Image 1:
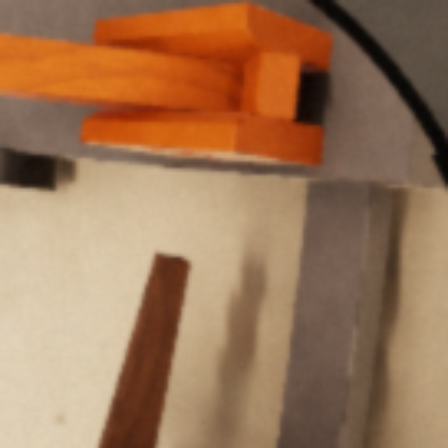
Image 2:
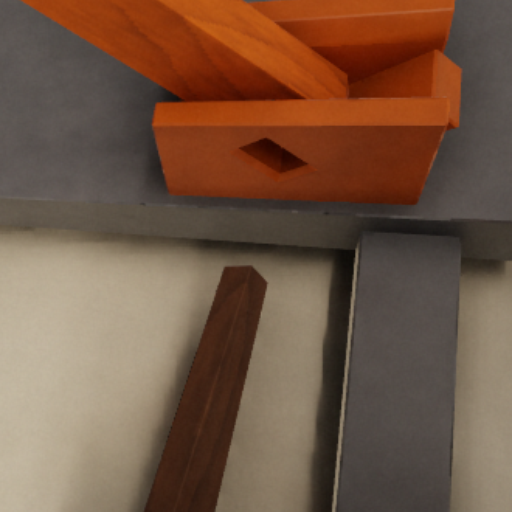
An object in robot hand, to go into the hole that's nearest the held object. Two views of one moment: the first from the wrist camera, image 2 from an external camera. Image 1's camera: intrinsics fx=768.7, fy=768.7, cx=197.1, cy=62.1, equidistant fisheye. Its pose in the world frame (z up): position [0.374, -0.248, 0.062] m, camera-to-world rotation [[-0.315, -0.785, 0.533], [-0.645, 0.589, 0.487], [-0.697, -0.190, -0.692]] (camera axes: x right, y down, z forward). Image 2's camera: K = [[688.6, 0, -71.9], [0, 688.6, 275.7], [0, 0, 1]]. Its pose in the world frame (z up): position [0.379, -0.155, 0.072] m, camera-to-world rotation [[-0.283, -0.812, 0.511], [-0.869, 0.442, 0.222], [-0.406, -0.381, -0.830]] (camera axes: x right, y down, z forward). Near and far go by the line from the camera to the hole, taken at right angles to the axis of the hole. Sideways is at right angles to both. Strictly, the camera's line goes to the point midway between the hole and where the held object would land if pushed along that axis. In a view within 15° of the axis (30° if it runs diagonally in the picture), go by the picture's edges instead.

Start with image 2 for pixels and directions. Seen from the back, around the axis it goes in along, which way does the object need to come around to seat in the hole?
Counterclockwise
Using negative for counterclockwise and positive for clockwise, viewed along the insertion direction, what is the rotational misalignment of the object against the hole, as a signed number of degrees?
+13°
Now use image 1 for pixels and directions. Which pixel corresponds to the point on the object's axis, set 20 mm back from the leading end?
(144, 376)
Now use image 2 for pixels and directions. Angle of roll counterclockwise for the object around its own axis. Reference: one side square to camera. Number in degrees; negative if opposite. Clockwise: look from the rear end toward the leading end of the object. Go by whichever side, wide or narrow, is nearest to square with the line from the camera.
32
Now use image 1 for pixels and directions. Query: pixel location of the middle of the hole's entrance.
(182, 152)
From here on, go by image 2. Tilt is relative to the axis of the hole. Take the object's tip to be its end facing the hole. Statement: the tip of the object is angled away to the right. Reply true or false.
true
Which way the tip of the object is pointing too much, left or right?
It points too much to the right.
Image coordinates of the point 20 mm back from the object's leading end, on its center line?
(207, 414)
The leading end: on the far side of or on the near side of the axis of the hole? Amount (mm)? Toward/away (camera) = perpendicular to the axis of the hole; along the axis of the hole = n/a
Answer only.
1.6 mm to the far side
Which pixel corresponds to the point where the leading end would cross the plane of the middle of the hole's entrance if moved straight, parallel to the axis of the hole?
(259, 165)
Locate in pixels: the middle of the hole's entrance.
(272, 159)
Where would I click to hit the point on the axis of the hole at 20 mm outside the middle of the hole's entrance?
(255, 296)
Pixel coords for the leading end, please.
(246, 273)
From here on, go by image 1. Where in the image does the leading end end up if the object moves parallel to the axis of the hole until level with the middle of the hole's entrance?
(182, 152)
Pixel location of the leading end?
(173, 256)
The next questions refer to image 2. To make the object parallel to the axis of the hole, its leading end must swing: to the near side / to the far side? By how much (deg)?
4° to the near side
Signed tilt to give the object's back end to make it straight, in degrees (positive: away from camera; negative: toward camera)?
+4°
